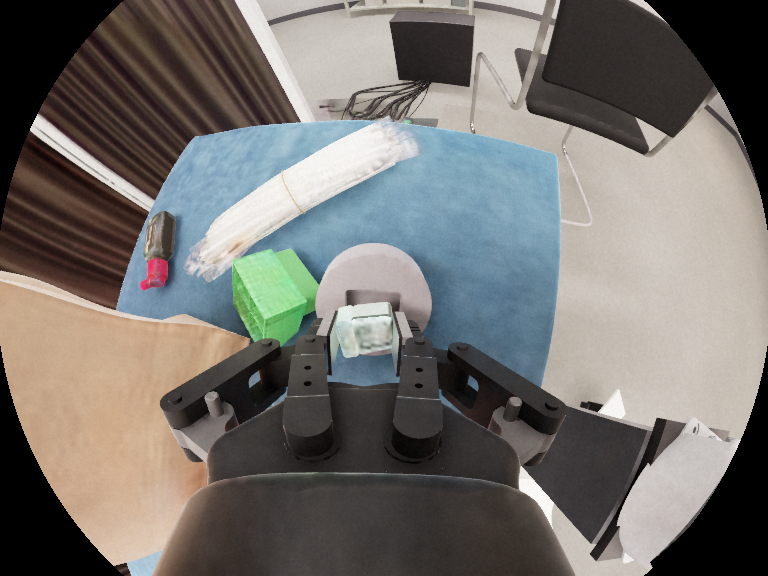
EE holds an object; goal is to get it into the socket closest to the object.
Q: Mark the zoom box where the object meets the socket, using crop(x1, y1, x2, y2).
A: crop(300, 240, 440, 380)
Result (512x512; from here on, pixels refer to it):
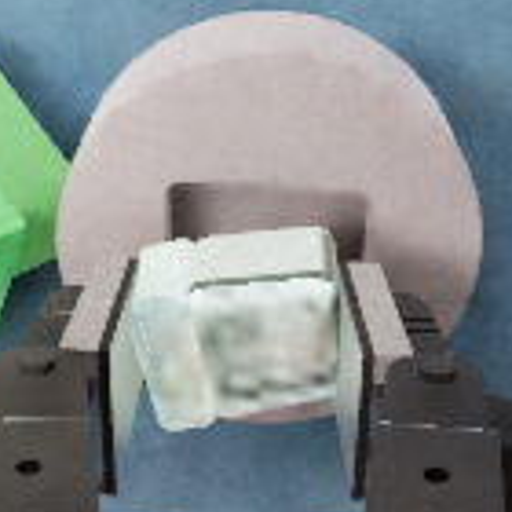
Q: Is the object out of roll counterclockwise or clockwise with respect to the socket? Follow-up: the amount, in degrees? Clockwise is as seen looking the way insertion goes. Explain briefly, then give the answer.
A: Across its leading end, its midline runs from [153, 308] to [337, 278]
Matched to the socket, that would run from [150, 292] to [338, 294]
So it's rolled about 11° counterclockwise
Answer: counterclockwise, 11°
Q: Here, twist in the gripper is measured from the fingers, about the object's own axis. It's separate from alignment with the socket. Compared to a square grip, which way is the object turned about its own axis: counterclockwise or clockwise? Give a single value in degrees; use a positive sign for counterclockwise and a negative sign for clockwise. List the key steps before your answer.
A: Across its leading end, its midline runs from [153, 308] to [337, 278]
Square in the fingers, that would run from [150, 291] to [338, 295]
So it's rolled about 12° counterclockwise
Answer: 12
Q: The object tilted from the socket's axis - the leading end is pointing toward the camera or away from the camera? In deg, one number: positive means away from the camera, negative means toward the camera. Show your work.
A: Leading end at [244, 293]
20 mm back along its center line: [244, 355]
If it were straight, that would be at [242, 362]
The difference has a component of 7.2 px toward the camera
At about 5.29 px/mm, that's 7.2 / 5.29 = 1.4 mm
Its rear end leans asin(1.4 / 20) = 4° that way, so its leading end points away from the camera
Answer: 4
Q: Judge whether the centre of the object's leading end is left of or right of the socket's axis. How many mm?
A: left, 4.4 mm
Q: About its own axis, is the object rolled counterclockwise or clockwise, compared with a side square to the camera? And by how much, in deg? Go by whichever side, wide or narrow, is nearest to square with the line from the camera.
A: counterclockwise, 11°
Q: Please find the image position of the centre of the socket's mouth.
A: [269, 257]
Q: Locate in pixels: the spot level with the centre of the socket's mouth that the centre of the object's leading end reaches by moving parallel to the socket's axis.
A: [245, 257]
